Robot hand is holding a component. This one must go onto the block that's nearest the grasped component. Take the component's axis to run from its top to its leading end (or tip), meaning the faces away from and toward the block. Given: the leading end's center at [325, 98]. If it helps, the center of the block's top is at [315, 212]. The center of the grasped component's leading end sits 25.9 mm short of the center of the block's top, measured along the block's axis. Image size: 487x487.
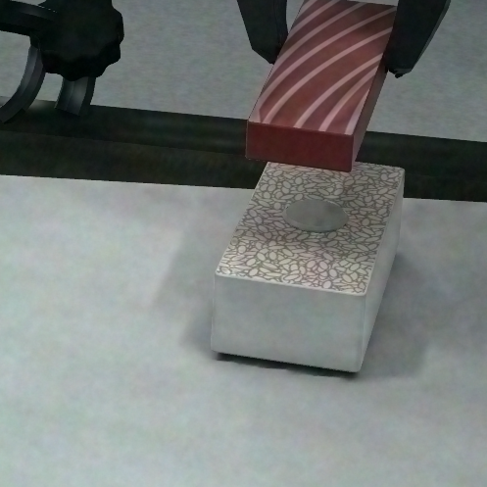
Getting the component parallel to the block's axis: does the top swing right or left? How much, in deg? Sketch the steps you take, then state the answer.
Leading end at [325, 98]
10 mm back along its center line: [327, 60]
If it were straight, that would be at [328, 59]
The difference has a component of 0.5 px left
At about 4.21 px/mm, that's 0.5 / 4.21 = 0.1 mm
Its top leans asin(0.1 / 10) = 1° that way, so its leading end points right
Answer: Right, 1°
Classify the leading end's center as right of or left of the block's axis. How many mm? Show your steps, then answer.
Leading end at [325, 98], block at [315, 212]
Gap along the axis ≈ 25.9 mm
Pushed straight on, it lands at [318, 195]
Its miss has a component of 1.4 px right
Scale that way ≈ 4.15 px/mm
Offset = 1.4 / 4.15 = 0.3 mm
Answer: Right, 0.3 mm
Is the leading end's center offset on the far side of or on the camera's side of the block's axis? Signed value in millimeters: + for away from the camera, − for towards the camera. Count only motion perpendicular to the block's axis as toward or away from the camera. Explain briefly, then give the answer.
Leading end at [325, 98], block at [315, 212]
Gap along the axis ≈ 25.9 mm
Pushed straight on, it lands at [318, 195]
Its miss has a component of 17.3 px away from the camera
Scale that way ≈ 1.8 px/mm
Offset = 17.3 / 1.8 = 9.6 mm
Answer: 9.6
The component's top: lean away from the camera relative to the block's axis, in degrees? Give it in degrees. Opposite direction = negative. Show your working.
If it were straight, the component would be seen about 66° from end-on
It's seen about 65° from end-on
Its top leans 66 - 65 = 1° towards the camera, so its leading end points away from the camera
Answer: -1
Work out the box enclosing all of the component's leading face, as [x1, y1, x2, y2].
[243, 29, 399, 174]
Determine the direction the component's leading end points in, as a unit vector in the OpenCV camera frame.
[-0.04, 0.89, 0.46]
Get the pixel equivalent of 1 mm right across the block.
4.2
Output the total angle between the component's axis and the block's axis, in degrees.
2°
